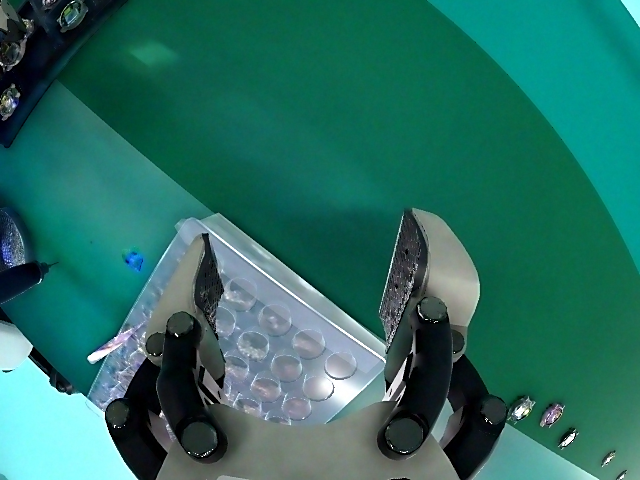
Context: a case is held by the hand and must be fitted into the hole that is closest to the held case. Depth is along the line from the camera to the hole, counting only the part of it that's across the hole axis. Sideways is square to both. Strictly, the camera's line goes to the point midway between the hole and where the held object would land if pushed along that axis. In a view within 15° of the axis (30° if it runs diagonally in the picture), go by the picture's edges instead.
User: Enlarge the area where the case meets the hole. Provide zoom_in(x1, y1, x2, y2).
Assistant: zoom_in(0, 0, 110, 110)
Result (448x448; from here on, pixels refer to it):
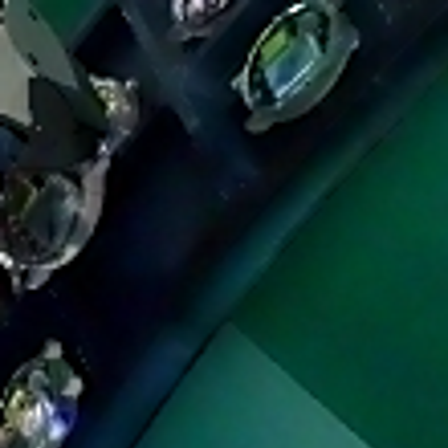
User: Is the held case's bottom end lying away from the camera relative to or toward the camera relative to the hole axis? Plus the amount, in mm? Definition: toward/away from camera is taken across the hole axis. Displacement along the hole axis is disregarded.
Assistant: Can't tell exactly from this view: somewhere between 2 mm toward and 8 mm away. I'd look again from closer, or from another side.
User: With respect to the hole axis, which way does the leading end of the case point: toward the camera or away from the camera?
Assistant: Away
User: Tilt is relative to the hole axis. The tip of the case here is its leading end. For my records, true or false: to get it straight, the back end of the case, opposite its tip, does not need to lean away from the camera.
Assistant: False
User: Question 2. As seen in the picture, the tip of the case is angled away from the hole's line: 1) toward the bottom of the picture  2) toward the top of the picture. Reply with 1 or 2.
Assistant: 2
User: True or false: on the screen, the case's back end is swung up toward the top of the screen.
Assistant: False
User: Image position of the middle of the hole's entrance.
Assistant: (133, 231)
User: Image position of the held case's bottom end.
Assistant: (60, 203)
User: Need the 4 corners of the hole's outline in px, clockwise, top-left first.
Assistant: (168, 96), (230, 207), (105, 375), (50, 255)
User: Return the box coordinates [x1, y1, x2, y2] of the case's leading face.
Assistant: [17, 140, 106, 267]
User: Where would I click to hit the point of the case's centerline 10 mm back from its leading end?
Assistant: (39, 203)
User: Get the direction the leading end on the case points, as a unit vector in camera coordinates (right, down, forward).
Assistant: [-0.20, -0.45, 0.87]
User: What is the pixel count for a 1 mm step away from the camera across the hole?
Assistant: 1.7
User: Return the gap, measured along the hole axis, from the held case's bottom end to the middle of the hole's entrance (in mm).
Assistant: 32 mm
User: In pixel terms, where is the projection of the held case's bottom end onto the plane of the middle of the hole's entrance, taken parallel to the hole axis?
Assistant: (133, 231)
